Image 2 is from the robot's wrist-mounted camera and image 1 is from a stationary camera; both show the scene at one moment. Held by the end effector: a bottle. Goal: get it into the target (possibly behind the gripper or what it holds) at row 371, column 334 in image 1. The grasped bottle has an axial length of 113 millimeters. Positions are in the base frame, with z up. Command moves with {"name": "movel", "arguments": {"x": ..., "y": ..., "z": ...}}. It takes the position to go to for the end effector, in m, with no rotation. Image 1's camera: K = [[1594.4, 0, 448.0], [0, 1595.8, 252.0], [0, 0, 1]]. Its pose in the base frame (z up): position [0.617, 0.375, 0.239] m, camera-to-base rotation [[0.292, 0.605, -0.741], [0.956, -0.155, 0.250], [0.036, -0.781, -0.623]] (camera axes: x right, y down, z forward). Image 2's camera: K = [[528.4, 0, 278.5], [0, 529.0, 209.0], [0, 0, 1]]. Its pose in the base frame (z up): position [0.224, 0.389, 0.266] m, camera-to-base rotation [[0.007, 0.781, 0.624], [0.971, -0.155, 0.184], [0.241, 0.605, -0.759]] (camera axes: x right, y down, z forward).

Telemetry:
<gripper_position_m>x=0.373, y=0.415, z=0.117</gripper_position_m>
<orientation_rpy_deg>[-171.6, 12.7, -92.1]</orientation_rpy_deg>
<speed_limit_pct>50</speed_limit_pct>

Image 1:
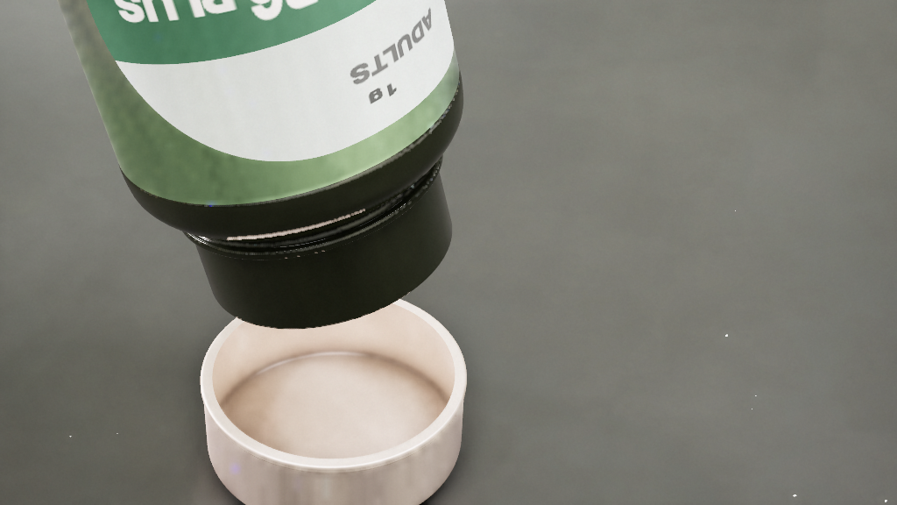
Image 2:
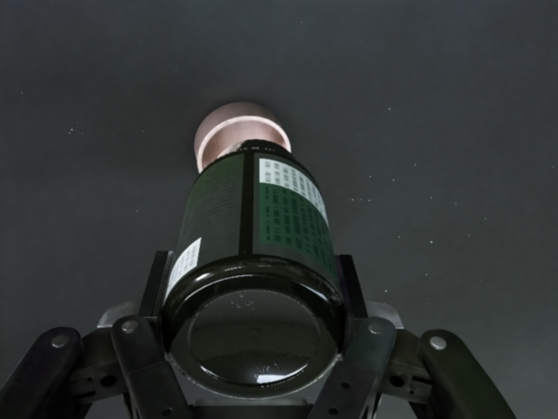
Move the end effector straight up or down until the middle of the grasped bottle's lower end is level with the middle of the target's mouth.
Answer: {"name": "movel", "arguments": {"x": 0.373, "y": 0.415, "z": 0.089}}
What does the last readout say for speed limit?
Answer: 50%
